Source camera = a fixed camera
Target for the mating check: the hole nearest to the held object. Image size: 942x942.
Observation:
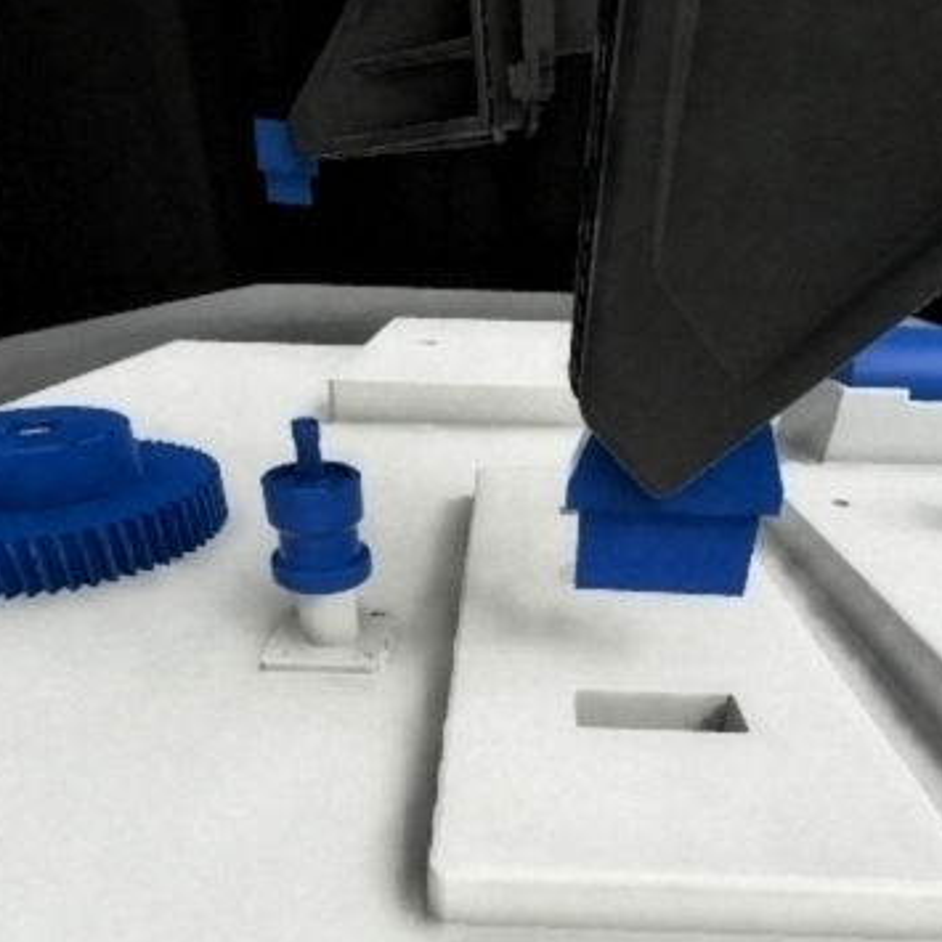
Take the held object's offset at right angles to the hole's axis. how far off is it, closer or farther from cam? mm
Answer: farther, 5.2 mm
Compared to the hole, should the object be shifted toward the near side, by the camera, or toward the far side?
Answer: Toward the near side, 5.2 mm.
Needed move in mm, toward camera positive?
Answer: 5.2 mm
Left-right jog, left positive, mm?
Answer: -2.8 mm
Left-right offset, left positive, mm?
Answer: 2.8 mm
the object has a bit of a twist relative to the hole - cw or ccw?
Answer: cw
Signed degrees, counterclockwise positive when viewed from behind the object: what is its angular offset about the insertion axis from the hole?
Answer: -7
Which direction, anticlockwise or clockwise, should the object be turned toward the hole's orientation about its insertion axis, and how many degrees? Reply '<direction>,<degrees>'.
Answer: anticlockwise,7
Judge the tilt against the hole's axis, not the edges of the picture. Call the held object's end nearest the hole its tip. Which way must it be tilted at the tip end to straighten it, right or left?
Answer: left
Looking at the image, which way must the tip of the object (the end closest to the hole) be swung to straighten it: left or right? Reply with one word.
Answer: left
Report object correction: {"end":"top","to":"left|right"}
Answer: {"end":"top","to":"right"}
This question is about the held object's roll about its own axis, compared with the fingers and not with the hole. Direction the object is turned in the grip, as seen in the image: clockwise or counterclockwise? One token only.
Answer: clockwise
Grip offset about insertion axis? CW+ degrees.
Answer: +7°
